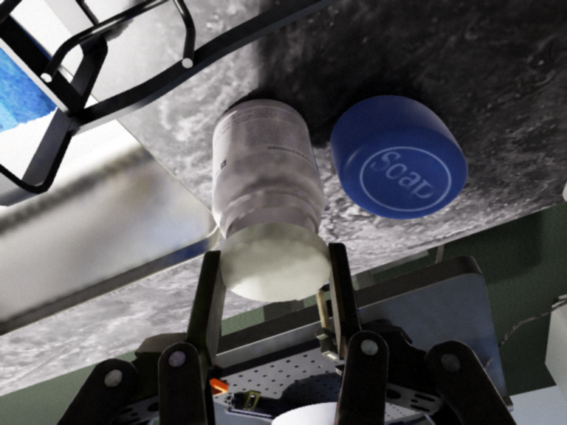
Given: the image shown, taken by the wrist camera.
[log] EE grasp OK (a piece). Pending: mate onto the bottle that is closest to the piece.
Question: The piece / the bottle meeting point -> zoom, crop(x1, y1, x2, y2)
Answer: crop(150, 140, 320, 310)
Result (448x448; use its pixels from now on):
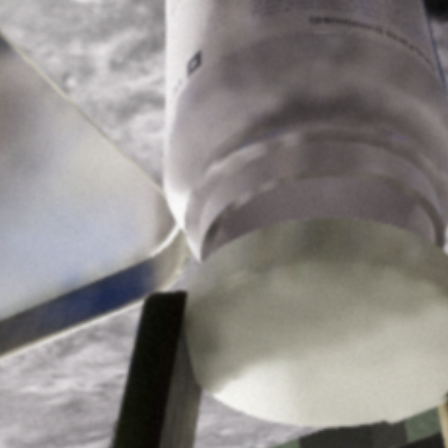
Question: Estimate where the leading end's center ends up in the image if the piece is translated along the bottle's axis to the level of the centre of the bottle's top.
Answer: (325, 271)
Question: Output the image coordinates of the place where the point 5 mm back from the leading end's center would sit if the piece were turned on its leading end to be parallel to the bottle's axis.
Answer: (332, 339)
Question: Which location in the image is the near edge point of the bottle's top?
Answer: (315, 169)
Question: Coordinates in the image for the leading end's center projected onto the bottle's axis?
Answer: (328, 293)
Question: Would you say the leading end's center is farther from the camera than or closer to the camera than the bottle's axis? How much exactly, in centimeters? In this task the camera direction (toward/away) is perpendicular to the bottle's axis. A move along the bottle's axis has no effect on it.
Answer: Farther, 0.45 cm
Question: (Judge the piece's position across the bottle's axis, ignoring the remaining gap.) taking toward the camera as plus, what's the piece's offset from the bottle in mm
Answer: -4.5 mm
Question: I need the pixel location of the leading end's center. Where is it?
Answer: (329, 311)
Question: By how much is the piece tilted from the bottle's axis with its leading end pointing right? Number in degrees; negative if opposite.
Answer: 5
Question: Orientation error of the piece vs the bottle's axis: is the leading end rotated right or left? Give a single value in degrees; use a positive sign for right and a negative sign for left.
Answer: 5
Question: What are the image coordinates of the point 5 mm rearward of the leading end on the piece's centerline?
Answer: (329, 338)
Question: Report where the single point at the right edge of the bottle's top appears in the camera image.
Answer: (446, 239)
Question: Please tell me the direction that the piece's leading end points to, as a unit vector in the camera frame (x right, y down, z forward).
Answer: [-0.02, -0.74, 0.68]
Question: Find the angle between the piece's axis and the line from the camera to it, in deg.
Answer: 54°
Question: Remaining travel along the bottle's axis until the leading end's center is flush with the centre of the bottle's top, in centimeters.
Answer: 0.74 cm
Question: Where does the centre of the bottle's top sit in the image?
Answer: (324, 253)
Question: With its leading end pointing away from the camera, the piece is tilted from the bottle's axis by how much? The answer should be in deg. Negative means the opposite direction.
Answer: 1
